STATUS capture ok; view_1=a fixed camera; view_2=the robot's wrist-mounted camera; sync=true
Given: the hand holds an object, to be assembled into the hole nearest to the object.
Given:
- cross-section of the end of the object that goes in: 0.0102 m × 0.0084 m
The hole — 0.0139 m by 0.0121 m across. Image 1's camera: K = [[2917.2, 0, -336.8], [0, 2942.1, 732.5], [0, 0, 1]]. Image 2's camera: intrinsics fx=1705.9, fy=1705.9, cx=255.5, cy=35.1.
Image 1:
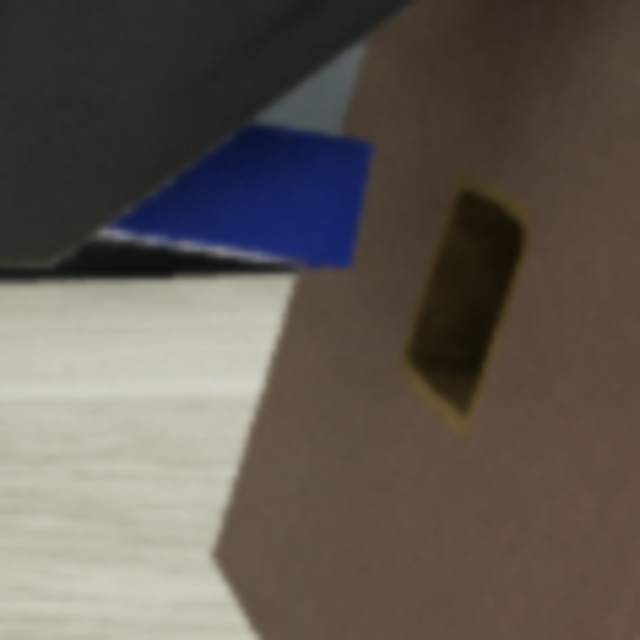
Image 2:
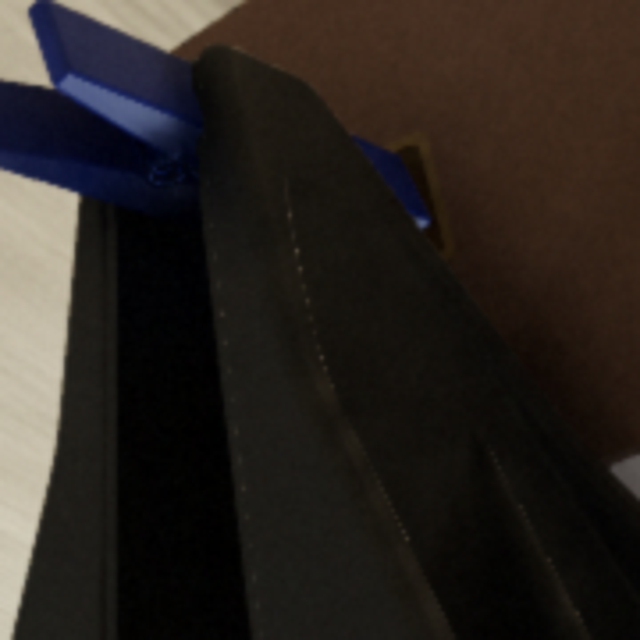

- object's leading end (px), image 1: (348, 207)
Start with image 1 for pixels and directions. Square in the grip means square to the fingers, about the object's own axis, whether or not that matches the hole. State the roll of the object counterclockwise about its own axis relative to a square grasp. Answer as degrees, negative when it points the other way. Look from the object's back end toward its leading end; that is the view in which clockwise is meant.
18
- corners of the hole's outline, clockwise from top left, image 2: (314, 196), (417, 139), (447, 257), (338, 310)
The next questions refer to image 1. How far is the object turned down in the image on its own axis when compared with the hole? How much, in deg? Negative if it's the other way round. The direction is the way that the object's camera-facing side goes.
-15
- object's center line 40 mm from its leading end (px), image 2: (55, 95)
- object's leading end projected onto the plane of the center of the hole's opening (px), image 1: (452, 230)
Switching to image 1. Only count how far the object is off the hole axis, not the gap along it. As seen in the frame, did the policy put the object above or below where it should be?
Above
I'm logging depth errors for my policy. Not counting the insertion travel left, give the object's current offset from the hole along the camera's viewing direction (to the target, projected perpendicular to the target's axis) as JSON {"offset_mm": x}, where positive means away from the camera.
{"offset_mm": 5.3}
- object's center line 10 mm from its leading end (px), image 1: (190, 183)
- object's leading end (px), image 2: (382, 218)
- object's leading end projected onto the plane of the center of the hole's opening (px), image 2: (430, 228)
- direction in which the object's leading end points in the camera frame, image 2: [0.66, 0.30, 0.69]
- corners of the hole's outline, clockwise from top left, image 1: (464, 175), (529, 229), (464, 425), (405, 359)
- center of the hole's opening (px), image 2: (377, 225)
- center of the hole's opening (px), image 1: (464, 297)
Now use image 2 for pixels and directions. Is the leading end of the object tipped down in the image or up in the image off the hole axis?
down
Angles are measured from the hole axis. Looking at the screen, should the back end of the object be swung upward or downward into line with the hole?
downward
